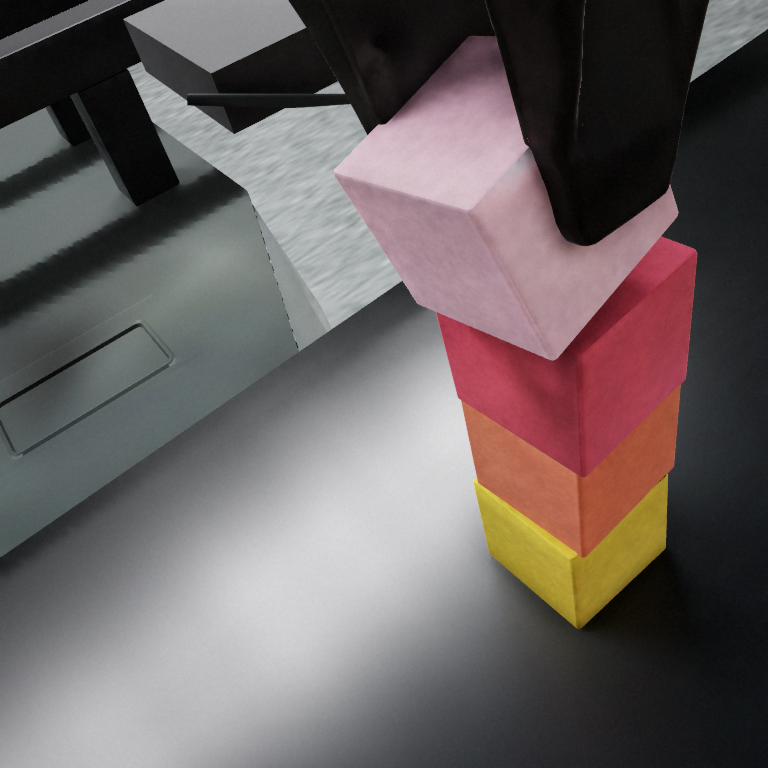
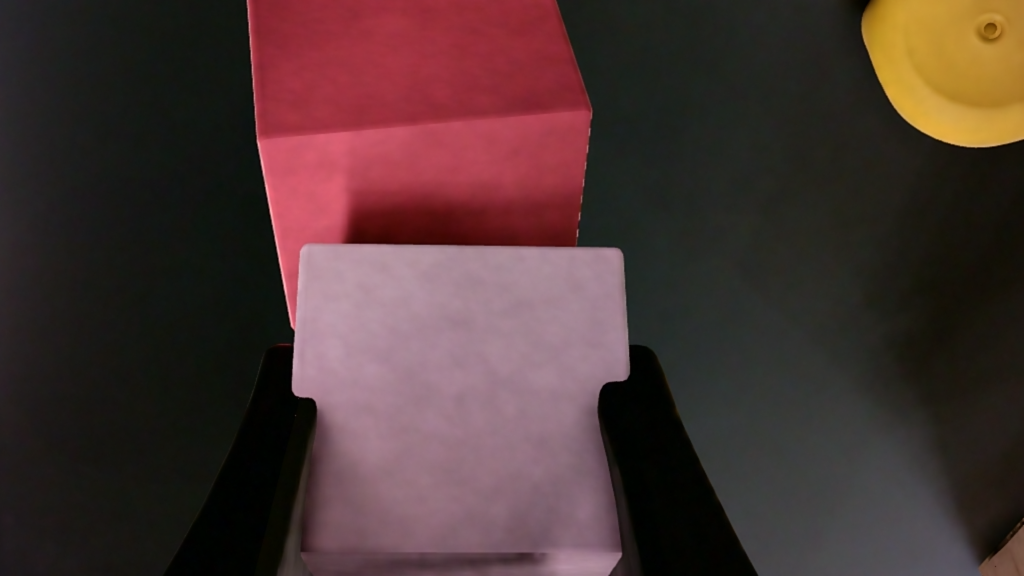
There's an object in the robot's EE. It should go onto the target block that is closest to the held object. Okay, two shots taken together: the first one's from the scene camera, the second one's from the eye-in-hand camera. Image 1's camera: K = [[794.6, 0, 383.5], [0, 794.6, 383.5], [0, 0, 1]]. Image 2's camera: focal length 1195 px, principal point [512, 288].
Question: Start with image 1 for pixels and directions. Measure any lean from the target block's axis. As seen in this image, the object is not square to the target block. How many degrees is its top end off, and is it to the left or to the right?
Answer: 15 degrees, to the left
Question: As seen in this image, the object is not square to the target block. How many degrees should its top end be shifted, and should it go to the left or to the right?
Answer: 15 degrees, to the right
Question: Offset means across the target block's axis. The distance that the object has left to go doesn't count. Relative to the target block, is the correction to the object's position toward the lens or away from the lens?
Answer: Away from the lens
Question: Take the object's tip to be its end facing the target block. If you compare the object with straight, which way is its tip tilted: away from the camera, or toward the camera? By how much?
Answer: Away from the camera, 4 degrees
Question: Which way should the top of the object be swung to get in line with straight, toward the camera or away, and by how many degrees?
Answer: Away from the camera, 4°
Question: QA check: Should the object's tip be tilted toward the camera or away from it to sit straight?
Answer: The tip should be tilted 4° toward the camera.
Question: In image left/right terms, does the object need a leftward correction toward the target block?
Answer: No
